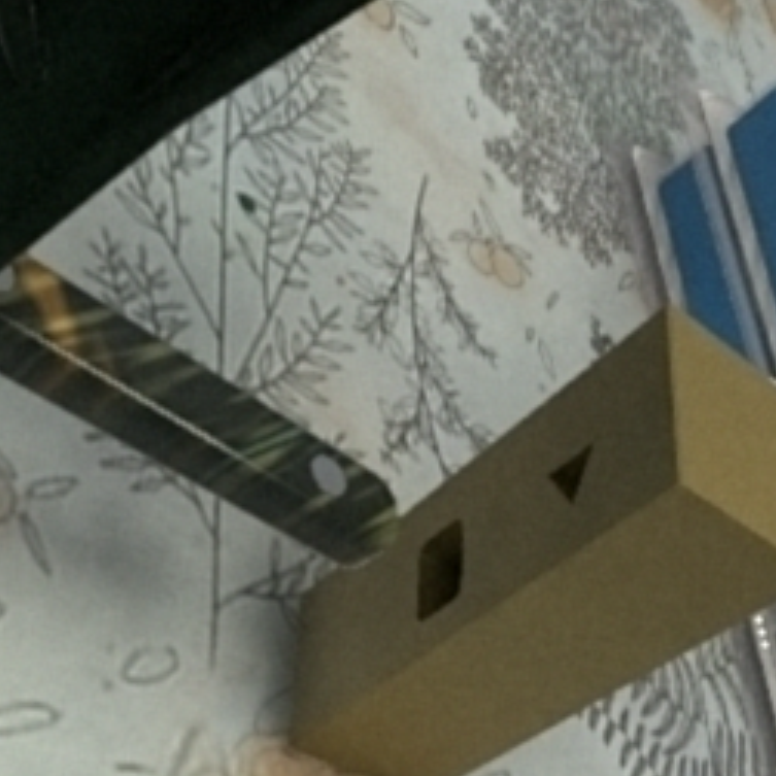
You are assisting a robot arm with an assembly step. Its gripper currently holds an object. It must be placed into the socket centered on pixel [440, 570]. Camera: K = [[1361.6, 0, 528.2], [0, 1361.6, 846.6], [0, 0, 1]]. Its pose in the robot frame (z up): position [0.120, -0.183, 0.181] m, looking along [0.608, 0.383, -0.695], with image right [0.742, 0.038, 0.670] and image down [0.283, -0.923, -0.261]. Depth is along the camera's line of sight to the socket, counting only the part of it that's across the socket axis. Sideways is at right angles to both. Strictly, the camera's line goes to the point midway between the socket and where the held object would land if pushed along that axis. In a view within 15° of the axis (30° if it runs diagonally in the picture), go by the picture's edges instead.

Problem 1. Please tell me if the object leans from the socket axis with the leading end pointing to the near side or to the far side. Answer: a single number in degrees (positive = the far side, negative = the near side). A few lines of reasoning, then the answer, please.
If it were straight, the object would be seen about 63° from end-on
It's seen about 58° from end-on
Its back end leans 63 - 58 = 5° to the near side, so its leading end points to the far side
Final answer: 5

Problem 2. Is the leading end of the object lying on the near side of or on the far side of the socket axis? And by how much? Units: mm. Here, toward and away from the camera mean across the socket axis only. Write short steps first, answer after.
Leading end at (382, 534), socket at (440, 570)
Gap along the axis ≈ 16.8 mm
Pushed straight in, it lands at (476, 583)
Its miss has a component of 39.2 px to the near side
Scale that way ≈ 3.45 px/mm
Offset = 39.2 / 3.45 = 11.4 mm
Final answer: near side, 11.4 mm

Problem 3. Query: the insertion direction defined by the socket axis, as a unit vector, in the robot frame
[1.00, 0.00, 0.00]

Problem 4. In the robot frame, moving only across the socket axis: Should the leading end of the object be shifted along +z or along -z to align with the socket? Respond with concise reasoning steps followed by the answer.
Move toward the bottom of the picture ≈ 0.7 mm, along [0.00, -0.77, -0.64]
Move to the far side ≈ 11.4 mm, along [0.00, 0.64, -0.77]
z: 0.7 × -0.64 + 11.4 × -0.77 = -9.2 mm
Final answer: -z

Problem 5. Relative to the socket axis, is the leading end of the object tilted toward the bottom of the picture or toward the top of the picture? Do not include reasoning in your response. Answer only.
down

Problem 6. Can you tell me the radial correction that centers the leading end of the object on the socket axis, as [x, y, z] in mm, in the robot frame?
[0.0, 6.7, -9.2]
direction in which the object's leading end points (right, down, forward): [0.67, 0.29, 0.68]
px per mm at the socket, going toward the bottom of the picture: 6.7
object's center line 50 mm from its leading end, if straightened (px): (28, 349)
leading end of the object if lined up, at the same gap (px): (348, 522)
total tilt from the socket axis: 6 degrees
